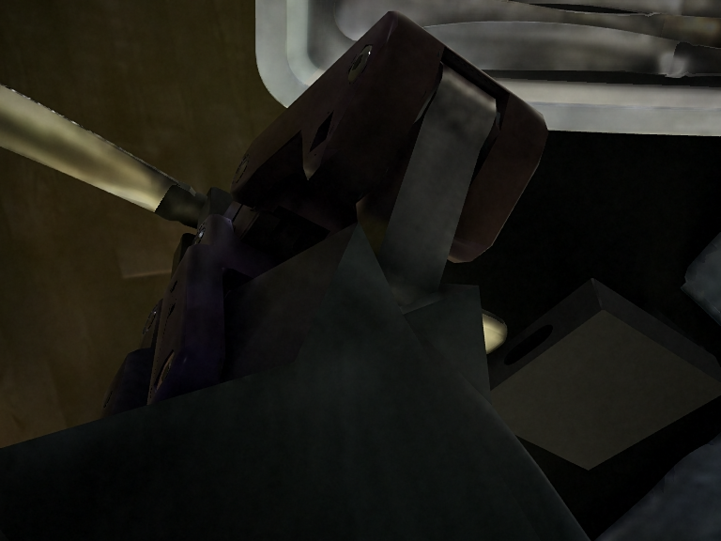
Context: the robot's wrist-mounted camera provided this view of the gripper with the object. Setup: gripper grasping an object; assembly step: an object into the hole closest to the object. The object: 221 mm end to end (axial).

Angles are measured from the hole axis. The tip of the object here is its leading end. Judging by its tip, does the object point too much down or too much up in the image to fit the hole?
up
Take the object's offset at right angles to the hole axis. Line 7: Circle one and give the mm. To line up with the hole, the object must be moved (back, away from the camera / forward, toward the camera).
Forward, toward the camera, 10.0 mm
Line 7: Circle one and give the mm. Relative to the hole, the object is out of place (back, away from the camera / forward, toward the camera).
Back, away from the camera, 10.0 mm
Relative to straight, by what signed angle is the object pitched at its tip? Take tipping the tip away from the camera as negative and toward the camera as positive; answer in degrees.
-6°
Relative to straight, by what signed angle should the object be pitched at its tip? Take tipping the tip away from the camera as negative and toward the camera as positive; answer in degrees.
+6°
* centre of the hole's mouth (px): (527, 345)
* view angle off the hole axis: 53 deg
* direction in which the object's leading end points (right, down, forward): [0.81, 0.37, 0.46]
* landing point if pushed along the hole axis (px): (504, 348)
